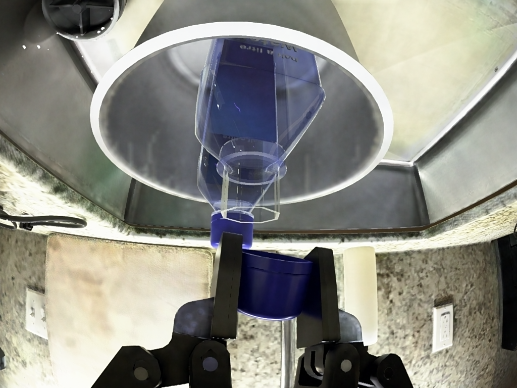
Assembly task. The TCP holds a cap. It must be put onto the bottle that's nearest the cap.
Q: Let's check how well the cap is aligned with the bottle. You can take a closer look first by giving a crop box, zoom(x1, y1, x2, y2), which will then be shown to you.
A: zoom(190, 150, 380, 340)
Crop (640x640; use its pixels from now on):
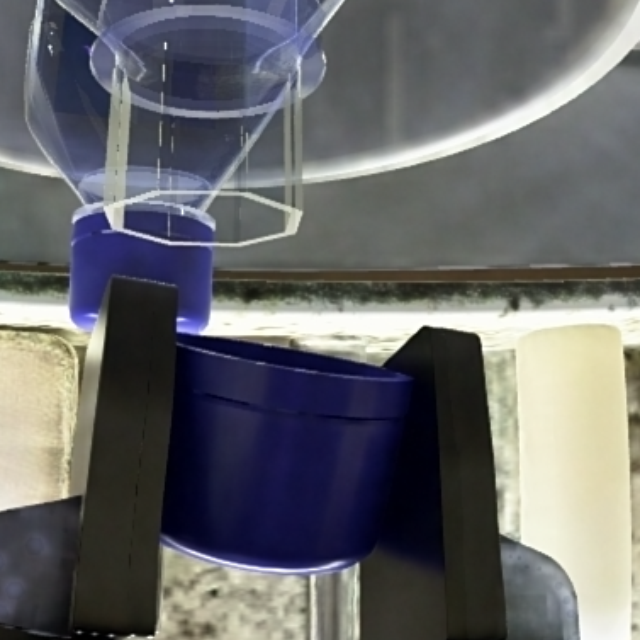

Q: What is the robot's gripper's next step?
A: Swing the cap's rear end 9° right and 12° towards the camera, pivoting on its leading end. Move the cap 10 mm left and 4 mm away from the camera. Then push it straight on.
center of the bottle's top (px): (202, 221)
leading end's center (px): (280, 355)
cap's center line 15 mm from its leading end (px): (257, 478)
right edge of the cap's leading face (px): (411, 375)
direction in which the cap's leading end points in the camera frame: [0.18, -0.97, 0.16]
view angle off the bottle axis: 74°
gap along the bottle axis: 17 mm
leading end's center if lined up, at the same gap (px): (199, 358)
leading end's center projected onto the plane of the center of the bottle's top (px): (280, 213)
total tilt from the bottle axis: 15°
